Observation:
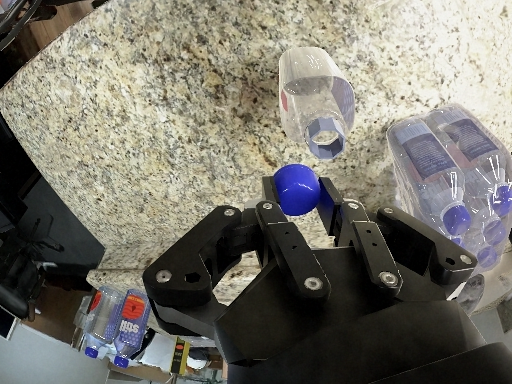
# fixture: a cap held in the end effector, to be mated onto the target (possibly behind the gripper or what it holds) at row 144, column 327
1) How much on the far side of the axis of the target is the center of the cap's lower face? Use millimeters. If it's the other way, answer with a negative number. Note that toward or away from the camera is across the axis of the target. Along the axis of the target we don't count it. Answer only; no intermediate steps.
13

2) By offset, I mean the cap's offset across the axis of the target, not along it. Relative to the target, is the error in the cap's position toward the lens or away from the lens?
Away from the lens

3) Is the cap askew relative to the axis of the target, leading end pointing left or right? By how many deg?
left, 6°

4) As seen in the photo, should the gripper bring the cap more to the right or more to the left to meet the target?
It should bring it more to the right.

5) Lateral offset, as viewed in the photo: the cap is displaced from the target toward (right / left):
Left

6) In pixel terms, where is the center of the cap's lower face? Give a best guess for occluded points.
(293, 181)

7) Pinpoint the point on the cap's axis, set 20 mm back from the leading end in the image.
(297, 202)

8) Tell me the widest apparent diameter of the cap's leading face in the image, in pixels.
46 px

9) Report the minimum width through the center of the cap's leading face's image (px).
35 px

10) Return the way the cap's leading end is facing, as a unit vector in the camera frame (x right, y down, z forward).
[-0.04, -0.67, 0.74]

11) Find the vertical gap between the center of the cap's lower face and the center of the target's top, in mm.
18 mm

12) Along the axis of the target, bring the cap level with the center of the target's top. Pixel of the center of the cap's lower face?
(292, 165)

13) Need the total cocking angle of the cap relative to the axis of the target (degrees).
7°
